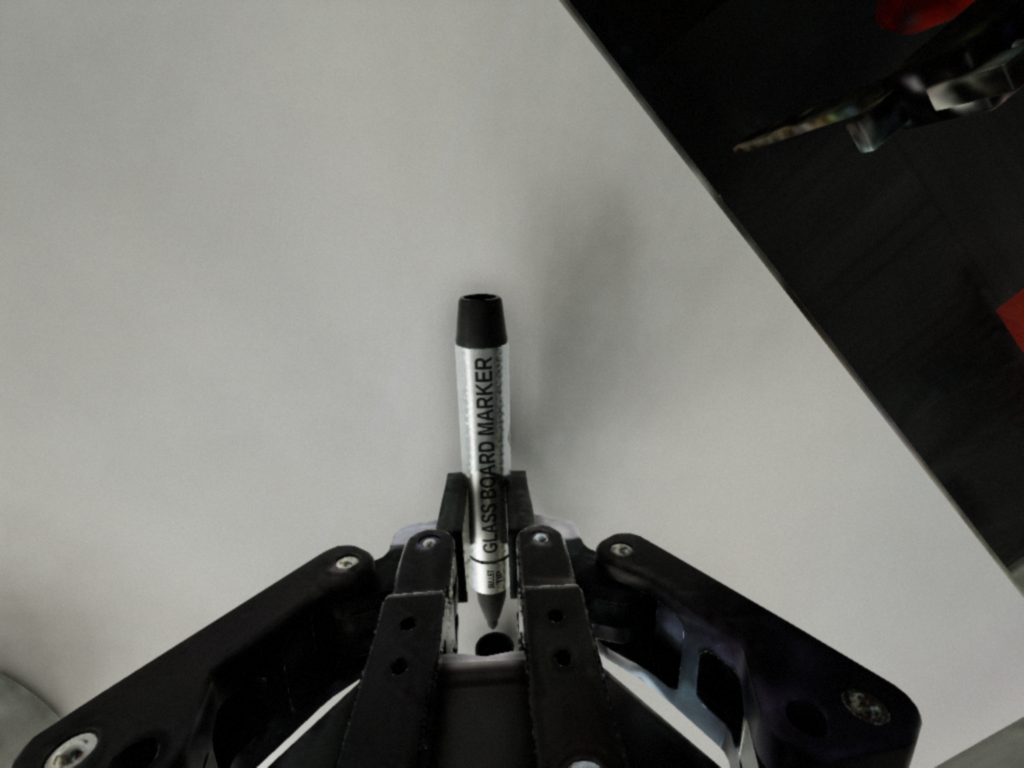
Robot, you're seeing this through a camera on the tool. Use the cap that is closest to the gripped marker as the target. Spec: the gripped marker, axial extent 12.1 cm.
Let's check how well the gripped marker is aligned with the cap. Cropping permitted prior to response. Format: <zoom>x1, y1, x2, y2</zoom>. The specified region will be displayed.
<zoom>430, 558, 640, 768</zoom>
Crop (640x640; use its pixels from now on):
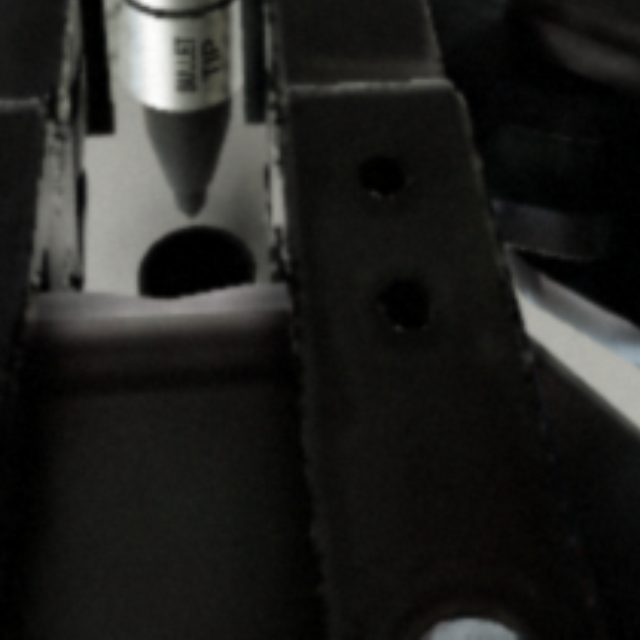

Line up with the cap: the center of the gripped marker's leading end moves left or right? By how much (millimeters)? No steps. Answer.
0.5 mm right

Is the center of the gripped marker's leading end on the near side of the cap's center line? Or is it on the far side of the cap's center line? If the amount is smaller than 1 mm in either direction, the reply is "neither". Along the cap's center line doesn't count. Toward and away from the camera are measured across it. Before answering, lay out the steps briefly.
Leading end at [190, 216], cap at [197, 274]
Gap along the axis ≈ 17.7 mm
Pushed straight in, it lands at [196, 330]
Its miss has a component of 56.0 px to the near side
Scale that way ≈ 6.8 px/mm
Offset = 56.0 / 6.8 = 8.2 mm
Final answer: near side

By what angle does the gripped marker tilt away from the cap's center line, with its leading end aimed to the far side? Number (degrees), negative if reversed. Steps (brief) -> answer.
If it were straight, the gripped marker would be seen about 45° from end-on
It's seen about 42° from end-on
Its rear end leans 45 - 42 = 3° to the near side, so its leading end points to the far side
Final answer: 3

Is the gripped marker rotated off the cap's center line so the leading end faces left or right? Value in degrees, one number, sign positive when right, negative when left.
0

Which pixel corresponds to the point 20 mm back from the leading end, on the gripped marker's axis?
[185, 84]

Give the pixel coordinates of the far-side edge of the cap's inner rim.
[195, 231]

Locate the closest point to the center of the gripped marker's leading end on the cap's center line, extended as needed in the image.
[192, 163]
